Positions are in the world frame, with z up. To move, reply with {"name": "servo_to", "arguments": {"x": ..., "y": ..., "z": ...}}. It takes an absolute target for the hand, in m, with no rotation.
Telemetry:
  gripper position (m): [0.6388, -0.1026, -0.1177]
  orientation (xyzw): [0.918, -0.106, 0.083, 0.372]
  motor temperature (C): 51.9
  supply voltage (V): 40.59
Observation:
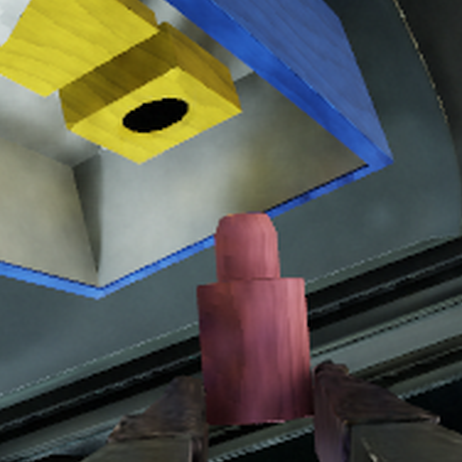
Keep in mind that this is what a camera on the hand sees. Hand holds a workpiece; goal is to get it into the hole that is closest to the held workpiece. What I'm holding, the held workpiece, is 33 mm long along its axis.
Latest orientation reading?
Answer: [0.918, -0.106, 0.083, 0.372]
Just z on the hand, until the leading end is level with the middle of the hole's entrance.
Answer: {"name": "servo_to", "arguments": {"x": 0.6388, "y": -0.1026, "z": -0.1369}}
